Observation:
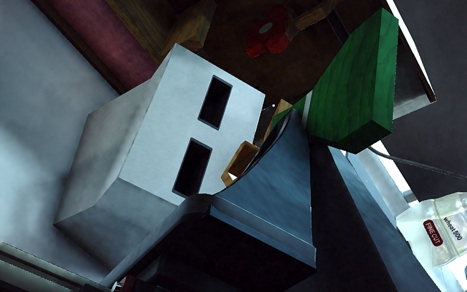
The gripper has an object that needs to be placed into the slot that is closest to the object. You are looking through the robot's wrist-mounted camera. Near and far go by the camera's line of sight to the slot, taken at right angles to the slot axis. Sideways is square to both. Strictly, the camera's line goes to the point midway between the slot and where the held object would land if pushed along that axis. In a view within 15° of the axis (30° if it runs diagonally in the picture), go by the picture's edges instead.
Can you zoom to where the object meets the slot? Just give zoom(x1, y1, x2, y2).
zoom(70, 22, 340, 292)
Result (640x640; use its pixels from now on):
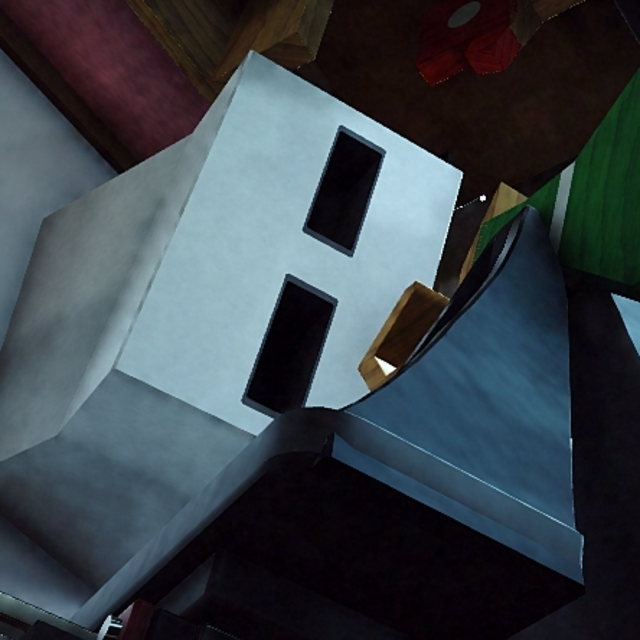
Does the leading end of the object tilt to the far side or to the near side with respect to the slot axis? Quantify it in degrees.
near side, 1.4°
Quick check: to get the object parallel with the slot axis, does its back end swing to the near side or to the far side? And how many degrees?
near side, 1.4°
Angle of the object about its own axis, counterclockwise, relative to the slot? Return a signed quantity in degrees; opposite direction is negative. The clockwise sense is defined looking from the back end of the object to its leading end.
-0.1
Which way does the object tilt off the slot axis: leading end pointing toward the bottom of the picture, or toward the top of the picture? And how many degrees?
up, 1.0°
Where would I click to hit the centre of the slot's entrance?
[291, 349]
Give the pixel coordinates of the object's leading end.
[374, 377]
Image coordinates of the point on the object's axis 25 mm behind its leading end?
[458, 316]
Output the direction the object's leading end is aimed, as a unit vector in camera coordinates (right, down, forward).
[-0.51, 0.42, 0.75]
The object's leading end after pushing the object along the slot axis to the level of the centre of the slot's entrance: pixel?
[328, 413]
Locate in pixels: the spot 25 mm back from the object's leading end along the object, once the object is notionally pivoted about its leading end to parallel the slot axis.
[453, 316]
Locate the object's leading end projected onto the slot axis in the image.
[335, 309]
